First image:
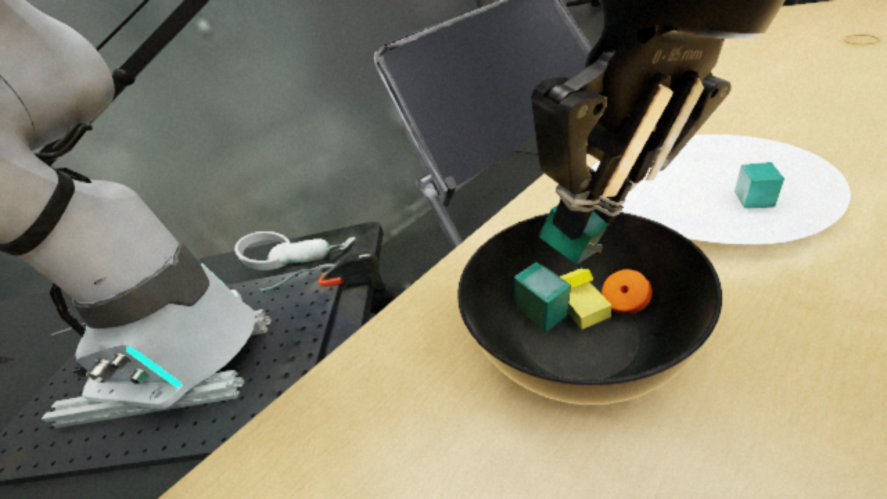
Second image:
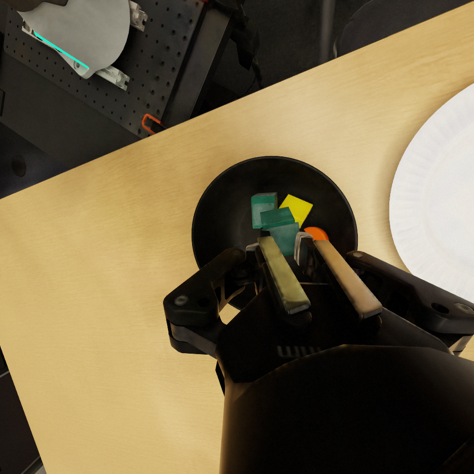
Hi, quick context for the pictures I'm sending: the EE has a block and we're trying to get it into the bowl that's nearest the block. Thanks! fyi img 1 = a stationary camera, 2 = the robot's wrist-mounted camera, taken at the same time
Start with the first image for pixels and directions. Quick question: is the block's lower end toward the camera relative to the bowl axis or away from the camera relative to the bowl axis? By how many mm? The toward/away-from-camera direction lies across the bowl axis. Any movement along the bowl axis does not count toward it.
away, 23 mm
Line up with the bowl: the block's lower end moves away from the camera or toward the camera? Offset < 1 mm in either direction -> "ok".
toward
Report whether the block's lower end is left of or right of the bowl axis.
left
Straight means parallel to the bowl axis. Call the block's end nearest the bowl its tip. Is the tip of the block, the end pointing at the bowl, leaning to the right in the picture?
No
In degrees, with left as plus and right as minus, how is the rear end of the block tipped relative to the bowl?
-24°
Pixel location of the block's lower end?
(566, 243)
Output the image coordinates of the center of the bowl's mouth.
(574, 275)
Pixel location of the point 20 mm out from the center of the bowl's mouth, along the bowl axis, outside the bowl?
(573, 254)
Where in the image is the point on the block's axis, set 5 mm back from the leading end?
(568, 239)
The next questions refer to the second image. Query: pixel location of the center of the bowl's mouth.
(264, 242)
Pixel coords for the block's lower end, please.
(276, 225)
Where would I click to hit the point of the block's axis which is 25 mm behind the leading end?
(280, 238)
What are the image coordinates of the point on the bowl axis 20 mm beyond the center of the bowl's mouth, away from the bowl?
(260, 246)
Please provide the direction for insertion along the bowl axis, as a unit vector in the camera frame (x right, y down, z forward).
[0.30, -0.17, 0.94]
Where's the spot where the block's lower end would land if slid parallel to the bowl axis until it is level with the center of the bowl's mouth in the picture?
(277, 224)
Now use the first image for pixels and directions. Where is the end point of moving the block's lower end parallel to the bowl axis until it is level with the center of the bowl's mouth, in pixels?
(566, 255)
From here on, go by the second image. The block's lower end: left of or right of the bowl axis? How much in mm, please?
right, 13 mm
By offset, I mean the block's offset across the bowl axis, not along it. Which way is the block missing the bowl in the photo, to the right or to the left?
It's missing it to the right.
